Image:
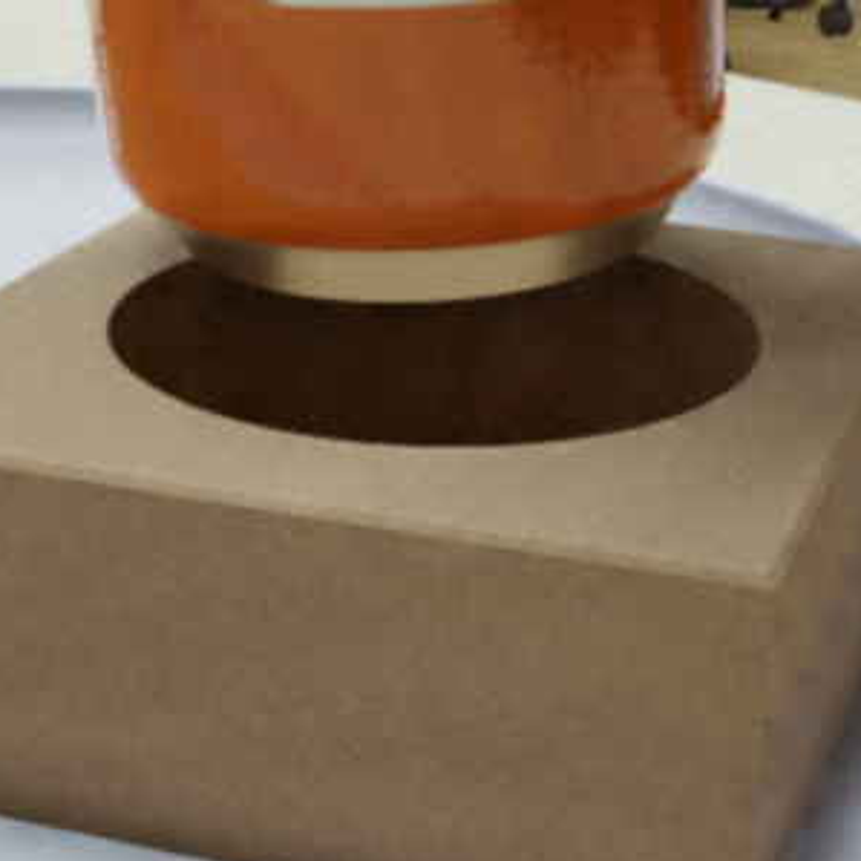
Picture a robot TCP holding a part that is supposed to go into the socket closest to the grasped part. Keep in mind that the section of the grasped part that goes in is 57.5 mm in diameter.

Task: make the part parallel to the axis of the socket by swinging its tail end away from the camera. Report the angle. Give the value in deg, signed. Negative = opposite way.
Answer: 2

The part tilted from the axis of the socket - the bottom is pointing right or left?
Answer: right

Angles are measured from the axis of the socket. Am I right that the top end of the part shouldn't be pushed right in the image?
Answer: No

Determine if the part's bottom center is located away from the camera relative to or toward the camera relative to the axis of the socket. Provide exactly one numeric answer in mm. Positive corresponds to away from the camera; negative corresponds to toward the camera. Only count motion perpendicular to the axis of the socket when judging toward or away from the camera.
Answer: 16.5

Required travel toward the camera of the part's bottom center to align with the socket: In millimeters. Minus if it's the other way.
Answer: 16.5
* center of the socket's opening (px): (440, 323)
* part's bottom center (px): (425, 217)
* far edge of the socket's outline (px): (439, 226)
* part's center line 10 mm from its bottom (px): (417, 114)
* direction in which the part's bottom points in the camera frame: [-0.01, 0.85, 0.52]
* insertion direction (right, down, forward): [-0.06, 0.88, 0.48]
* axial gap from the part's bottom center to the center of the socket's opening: 4.8 mm
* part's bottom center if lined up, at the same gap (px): (440, 272)
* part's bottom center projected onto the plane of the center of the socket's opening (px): (425, 265)
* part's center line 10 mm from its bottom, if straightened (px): (424, 113)
